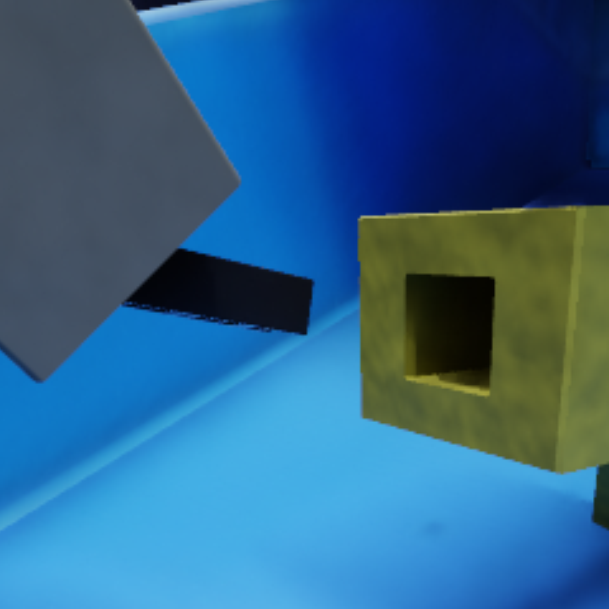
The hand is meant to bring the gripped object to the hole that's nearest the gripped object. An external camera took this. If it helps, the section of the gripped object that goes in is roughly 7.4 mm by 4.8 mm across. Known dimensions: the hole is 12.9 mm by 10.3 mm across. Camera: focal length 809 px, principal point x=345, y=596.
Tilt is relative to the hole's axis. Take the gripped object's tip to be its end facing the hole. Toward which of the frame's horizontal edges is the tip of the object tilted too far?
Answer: Toward the bottom edge
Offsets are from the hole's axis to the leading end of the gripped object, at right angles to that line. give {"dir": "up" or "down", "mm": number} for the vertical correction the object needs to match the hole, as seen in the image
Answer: {"dir": "down", "mm": 4}
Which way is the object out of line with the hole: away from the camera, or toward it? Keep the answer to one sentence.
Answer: It is out of line away from the camera.
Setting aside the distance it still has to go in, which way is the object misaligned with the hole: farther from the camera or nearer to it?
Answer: Farther
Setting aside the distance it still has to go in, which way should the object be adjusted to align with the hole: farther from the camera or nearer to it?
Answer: Nearer
